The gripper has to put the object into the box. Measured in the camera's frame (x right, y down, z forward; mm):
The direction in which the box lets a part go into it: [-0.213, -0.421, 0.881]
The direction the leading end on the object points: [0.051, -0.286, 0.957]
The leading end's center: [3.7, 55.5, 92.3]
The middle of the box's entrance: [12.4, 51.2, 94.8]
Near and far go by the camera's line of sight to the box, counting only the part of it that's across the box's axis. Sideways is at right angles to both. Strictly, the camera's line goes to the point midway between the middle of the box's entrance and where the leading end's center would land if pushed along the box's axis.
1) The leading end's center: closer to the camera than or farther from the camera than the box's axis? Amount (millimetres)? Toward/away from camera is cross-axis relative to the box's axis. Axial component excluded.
0.5 mm farther

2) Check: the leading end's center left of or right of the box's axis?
Left

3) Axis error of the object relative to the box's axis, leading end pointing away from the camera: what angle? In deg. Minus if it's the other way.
12

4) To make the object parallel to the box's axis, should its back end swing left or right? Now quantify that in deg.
13° right
